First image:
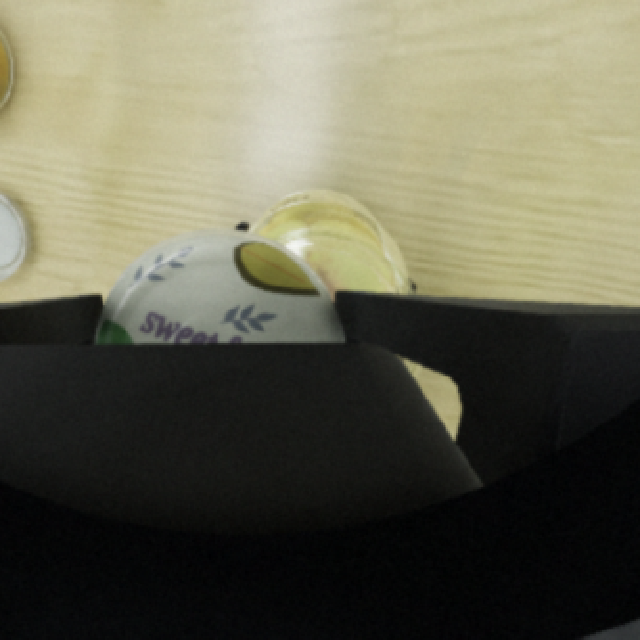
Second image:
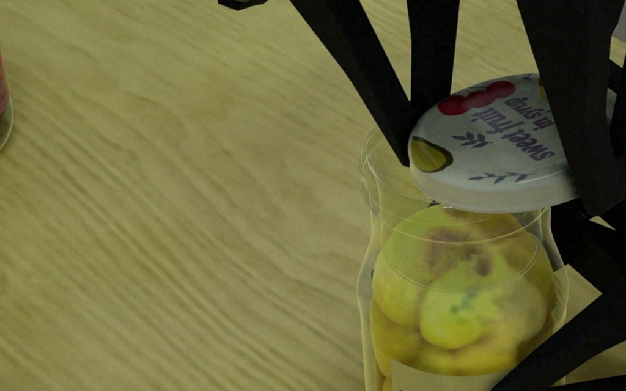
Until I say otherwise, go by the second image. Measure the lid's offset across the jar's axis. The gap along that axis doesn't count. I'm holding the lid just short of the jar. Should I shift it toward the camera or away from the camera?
I should shift it away from the camera.

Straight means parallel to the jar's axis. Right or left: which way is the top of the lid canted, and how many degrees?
Left, 8 degrees

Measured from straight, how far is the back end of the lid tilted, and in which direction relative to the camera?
6°, away from the camera

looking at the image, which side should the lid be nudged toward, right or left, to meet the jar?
left

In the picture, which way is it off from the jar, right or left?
right
